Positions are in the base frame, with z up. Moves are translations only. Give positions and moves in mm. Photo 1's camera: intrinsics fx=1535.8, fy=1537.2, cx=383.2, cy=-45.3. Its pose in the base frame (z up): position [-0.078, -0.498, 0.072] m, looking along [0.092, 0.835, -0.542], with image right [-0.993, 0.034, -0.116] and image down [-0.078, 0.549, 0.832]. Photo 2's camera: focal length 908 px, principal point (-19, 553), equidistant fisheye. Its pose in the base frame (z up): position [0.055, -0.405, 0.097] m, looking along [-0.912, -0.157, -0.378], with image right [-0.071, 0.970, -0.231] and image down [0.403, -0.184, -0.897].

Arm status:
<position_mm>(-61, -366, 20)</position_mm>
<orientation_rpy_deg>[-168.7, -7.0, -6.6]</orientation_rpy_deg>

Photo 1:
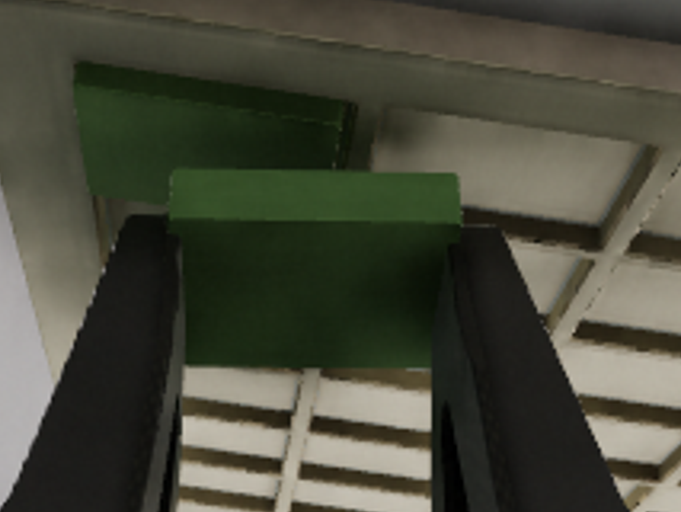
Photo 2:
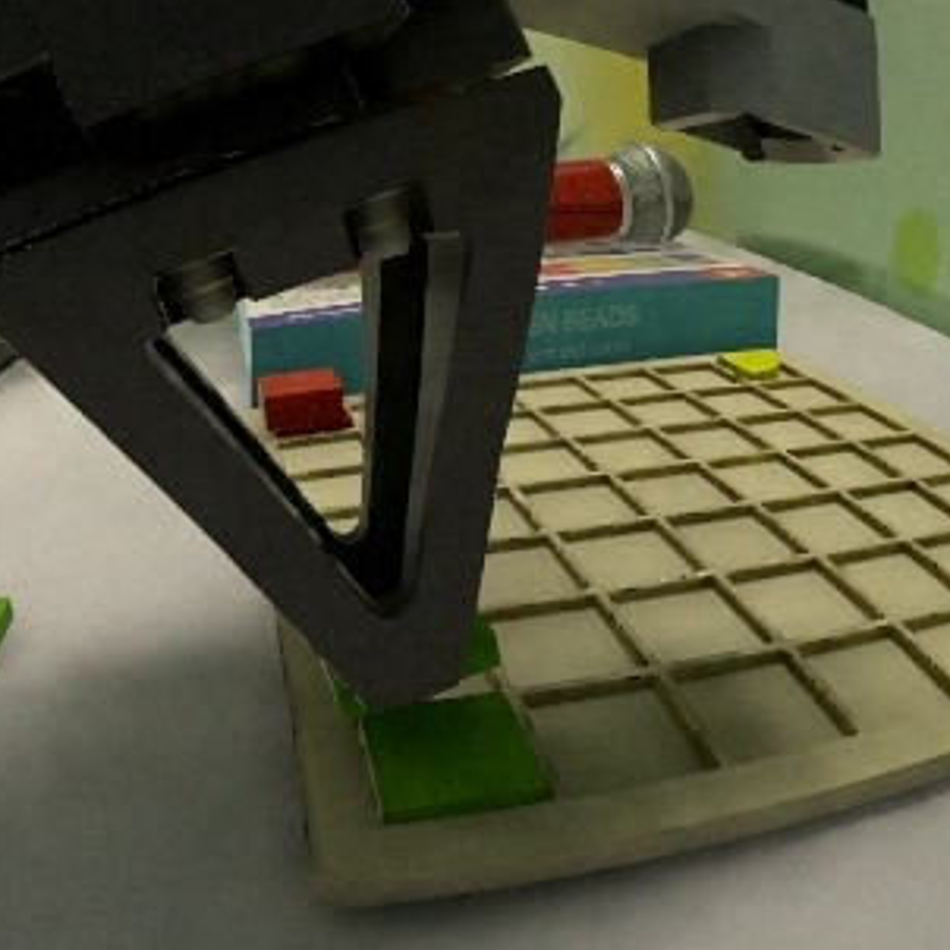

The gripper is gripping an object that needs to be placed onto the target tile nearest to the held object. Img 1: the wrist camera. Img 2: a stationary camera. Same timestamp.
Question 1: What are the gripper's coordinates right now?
(-61, -366, 20)
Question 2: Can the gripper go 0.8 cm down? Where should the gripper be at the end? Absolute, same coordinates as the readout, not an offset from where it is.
(-61, -366, 12)
